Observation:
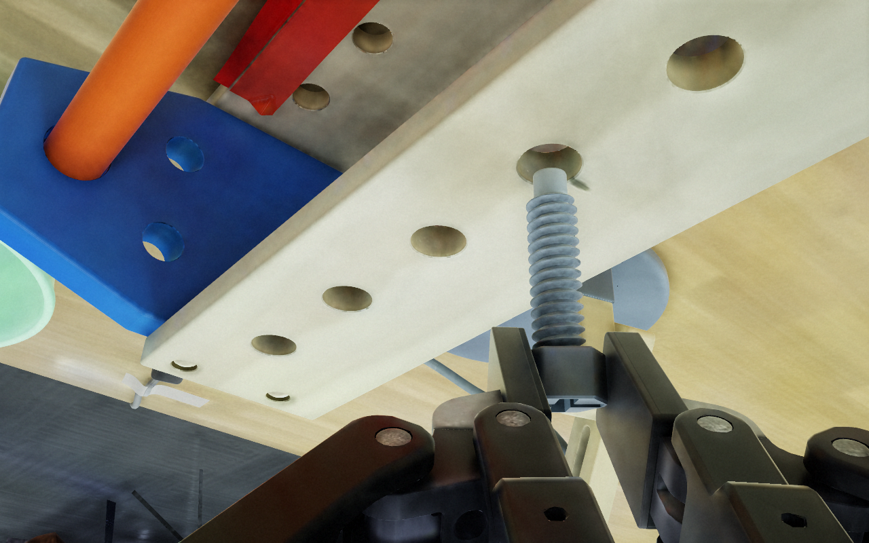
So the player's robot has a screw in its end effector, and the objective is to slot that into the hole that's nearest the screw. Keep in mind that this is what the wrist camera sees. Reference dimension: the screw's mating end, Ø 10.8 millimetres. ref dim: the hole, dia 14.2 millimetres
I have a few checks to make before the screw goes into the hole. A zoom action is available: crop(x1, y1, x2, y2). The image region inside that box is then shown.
crop(390, 140, 710, 460)
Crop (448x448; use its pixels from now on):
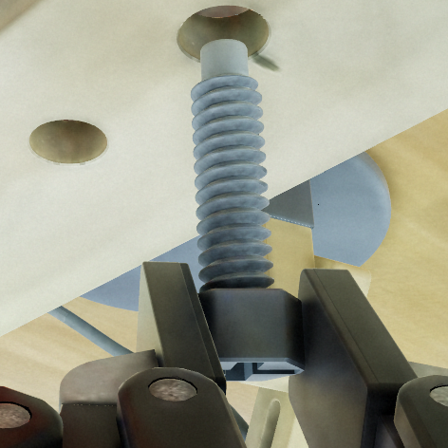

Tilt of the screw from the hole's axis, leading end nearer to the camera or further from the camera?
nearer

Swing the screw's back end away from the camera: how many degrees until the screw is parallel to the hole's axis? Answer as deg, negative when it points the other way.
-14

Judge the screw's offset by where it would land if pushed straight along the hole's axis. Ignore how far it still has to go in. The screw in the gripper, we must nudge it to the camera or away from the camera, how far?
Away from the camera, 2 mm.

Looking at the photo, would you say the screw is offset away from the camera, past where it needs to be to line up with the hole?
No

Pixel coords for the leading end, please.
(223, 47)

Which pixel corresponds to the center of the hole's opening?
(223, 36)

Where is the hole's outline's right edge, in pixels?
(269, 32)

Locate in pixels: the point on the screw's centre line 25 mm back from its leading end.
(231, 198)

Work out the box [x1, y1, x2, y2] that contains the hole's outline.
[179, 6, 268, 64]

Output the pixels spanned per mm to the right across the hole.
6.3

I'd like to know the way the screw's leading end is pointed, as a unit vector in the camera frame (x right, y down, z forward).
[-0.01, -0.95, 0.32]

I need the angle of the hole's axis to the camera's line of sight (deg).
50°

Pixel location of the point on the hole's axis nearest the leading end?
(224, 54)

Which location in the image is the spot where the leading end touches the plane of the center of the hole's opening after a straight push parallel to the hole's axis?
(222, 29)

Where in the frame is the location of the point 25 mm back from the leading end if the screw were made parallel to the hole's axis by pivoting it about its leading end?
(231, 180)
